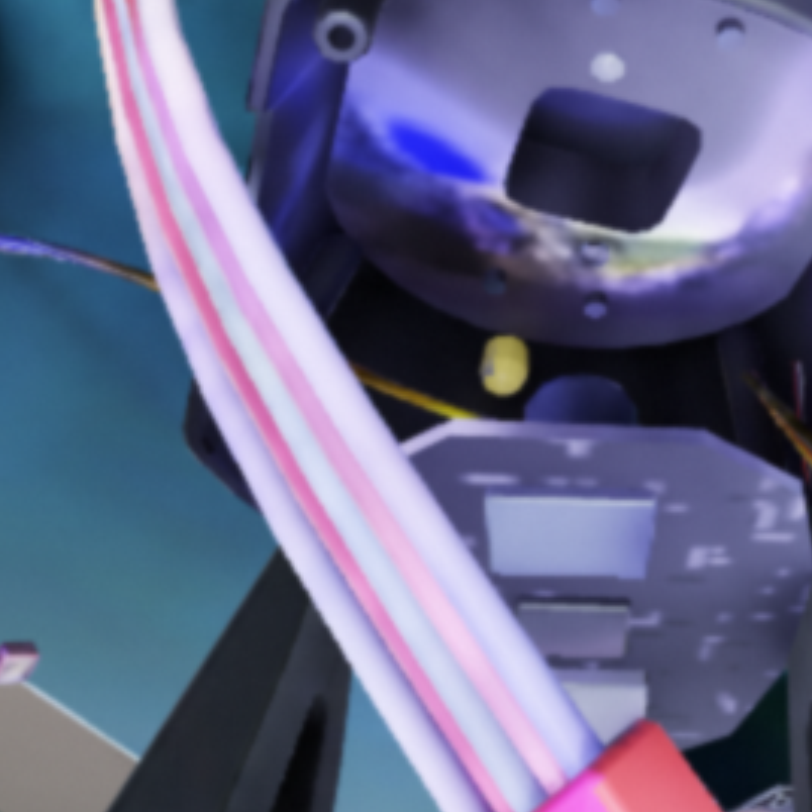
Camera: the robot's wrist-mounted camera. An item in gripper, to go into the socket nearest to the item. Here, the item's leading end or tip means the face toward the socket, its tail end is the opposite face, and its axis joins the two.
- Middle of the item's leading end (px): (581, 401)
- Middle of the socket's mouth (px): (600, 164)
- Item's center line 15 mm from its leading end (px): (576, 532)
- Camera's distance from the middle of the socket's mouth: 13.5 cm
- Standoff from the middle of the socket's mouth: 27.7 mm
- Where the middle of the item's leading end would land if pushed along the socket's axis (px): (592, 216)
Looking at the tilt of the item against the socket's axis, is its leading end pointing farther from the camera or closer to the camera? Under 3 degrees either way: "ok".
ok
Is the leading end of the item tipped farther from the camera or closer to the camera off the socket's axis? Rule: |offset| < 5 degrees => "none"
none
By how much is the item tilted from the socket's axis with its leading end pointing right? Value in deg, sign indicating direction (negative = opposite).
-1
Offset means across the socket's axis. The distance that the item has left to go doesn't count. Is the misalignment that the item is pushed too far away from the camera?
Yes
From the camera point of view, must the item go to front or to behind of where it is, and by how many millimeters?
To front, 9.0 mm
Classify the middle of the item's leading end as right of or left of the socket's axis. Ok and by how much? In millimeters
0.7 mm left
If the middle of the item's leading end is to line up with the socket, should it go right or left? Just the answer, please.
Right
